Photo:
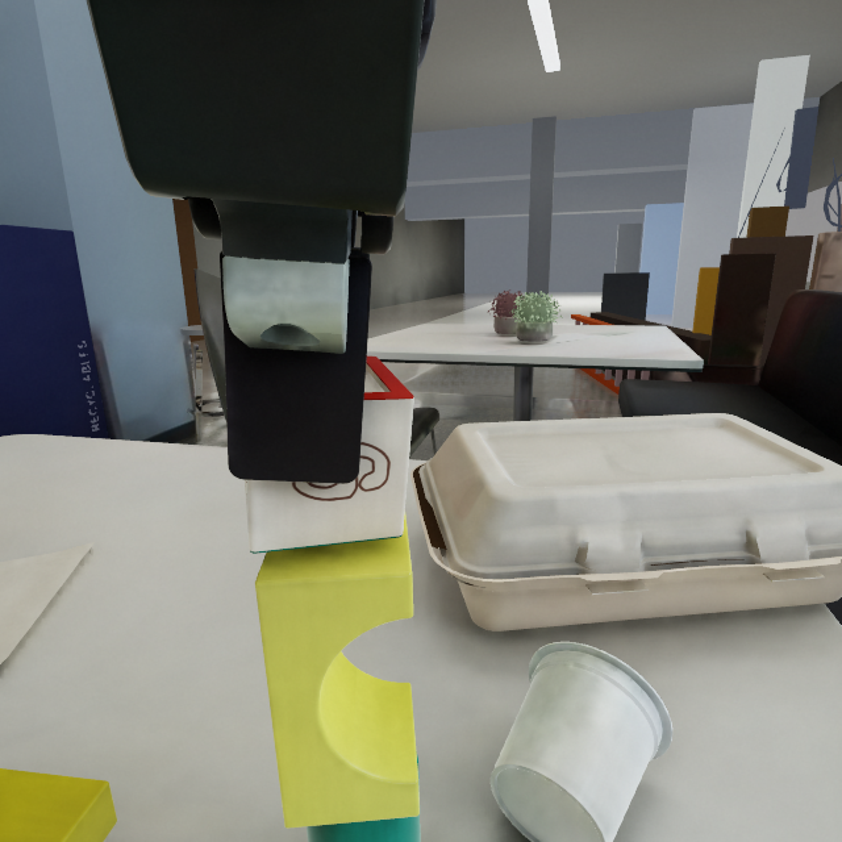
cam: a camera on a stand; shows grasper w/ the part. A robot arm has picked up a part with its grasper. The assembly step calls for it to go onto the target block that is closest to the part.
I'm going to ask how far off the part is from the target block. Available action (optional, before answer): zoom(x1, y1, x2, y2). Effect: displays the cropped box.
zoom(100, 330, 460, 690)
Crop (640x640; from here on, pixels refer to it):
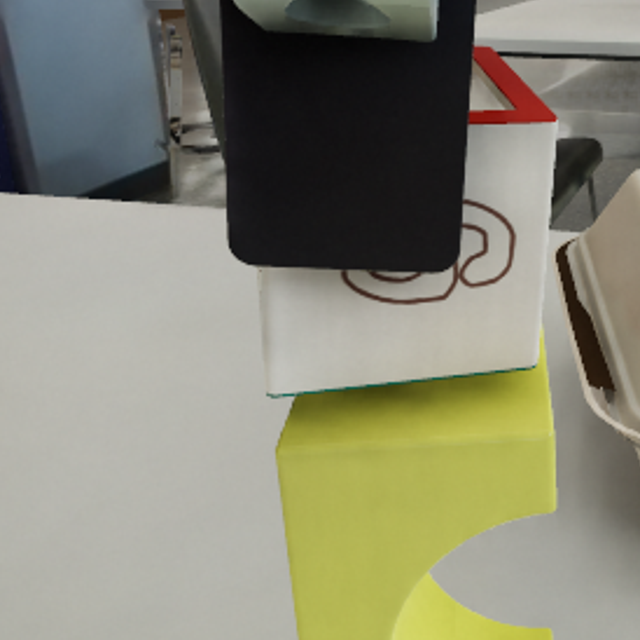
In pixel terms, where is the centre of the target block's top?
(424, 371)
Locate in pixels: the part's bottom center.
(388, 315)
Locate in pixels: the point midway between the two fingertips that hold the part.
(370, 196)
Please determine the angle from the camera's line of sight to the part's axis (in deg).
60°
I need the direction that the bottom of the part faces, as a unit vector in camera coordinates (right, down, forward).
[-0.08, 0.93, 0.35]
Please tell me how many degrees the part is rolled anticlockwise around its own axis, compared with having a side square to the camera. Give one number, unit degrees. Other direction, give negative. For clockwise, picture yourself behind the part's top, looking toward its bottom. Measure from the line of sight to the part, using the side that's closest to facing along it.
9
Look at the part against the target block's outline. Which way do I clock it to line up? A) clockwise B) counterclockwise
A
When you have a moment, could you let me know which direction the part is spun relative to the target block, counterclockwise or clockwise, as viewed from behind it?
Counterclockwise
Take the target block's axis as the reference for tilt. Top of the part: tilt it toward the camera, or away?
Away
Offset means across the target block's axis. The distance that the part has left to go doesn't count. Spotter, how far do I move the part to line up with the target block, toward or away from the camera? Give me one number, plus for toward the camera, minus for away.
+6 mm
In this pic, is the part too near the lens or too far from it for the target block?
Too far
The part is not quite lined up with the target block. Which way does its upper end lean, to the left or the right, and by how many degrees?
To the right, 5°
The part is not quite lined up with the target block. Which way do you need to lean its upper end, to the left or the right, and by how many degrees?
To the left, 5°
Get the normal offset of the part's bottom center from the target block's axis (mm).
7 mm
